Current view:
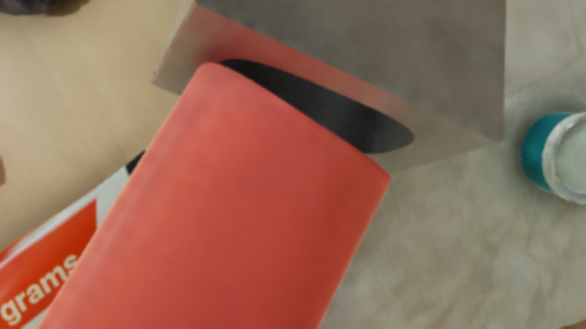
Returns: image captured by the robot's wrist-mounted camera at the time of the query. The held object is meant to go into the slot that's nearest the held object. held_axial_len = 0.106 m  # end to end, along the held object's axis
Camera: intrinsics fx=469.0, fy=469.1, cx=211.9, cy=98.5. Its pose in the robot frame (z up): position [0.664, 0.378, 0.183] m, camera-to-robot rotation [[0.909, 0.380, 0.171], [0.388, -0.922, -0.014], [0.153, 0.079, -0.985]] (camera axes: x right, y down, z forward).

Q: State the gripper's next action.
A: Tilt the held object's rear end 14 degrees right, pivoting on its leading end. Shift the held object 3 mm right and 3 mm to the far side. Then slide it straight in.

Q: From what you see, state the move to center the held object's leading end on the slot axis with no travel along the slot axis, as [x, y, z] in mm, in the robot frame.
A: [3.4, -0.6, -1.3]

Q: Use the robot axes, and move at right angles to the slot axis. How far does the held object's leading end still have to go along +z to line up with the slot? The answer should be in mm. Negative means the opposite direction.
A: -1

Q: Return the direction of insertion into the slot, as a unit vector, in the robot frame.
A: [0.00, 0.90, -0.44]

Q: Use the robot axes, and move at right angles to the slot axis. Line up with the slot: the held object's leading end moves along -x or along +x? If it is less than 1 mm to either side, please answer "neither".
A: +x

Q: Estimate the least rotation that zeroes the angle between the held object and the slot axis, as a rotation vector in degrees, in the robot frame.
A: [-7, 6, 11]

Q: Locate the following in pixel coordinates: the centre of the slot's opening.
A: (308, 110)

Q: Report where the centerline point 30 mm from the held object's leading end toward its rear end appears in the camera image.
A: (212, 268)

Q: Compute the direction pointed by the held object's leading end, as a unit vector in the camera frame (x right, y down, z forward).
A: [0.51, -0.79, 0.34]

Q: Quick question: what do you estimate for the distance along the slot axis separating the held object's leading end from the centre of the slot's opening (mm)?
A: 5 mm

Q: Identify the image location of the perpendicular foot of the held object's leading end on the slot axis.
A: (303, 134)

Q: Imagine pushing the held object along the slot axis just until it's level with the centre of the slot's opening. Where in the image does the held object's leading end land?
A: (297, 101)

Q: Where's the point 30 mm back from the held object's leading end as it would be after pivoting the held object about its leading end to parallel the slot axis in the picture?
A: (253, 286)
